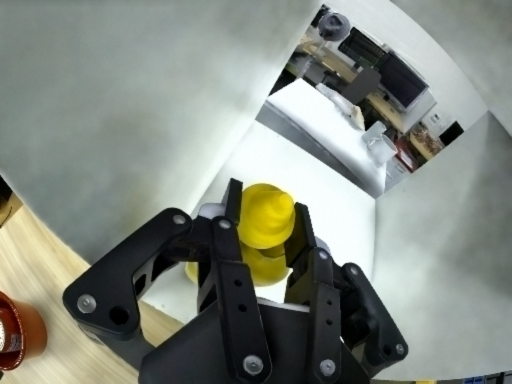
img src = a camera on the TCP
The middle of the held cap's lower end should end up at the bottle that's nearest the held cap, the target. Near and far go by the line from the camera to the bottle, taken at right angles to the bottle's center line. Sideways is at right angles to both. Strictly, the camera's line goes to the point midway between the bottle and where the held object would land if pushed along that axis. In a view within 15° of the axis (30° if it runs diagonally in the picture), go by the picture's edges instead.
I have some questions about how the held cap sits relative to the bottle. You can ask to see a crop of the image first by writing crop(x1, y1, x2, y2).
crop(170, 150, 310, 290)
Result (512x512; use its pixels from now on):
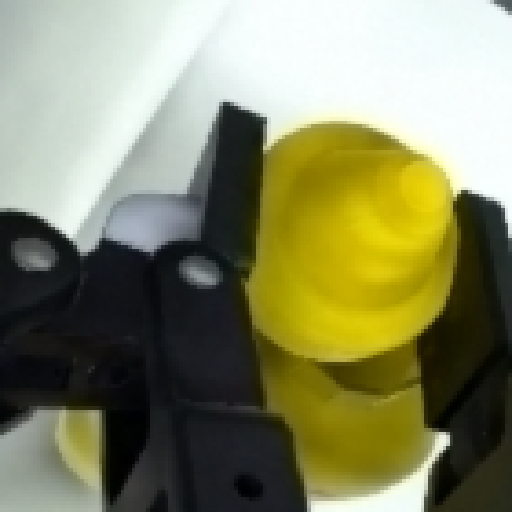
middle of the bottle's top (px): (370, 312)
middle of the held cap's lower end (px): (330, 249)
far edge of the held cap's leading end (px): (404, 189)
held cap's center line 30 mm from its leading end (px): (408, 197)
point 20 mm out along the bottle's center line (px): (423, 270)
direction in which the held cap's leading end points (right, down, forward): [-0.34, 0.34, 0.88]
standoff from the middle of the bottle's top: 12 mm
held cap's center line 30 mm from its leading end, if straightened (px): (415, 164)
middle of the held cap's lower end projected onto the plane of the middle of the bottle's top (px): (304, 275)

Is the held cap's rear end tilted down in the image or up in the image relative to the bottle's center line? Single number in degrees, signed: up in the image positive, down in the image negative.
-6

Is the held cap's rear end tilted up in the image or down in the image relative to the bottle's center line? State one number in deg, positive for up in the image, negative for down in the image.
-6

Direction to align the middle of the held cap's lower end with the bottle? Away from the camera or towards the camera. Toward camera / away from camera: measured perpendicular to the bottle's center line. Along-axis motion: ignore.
away

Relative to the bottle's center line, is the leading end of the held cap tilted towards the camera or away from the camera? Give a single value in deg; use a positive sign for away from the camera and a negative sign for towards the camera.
9

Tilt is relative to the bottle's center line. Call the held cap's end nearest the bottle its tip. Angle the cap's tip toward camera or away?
toward
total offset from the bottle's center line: 14 mm
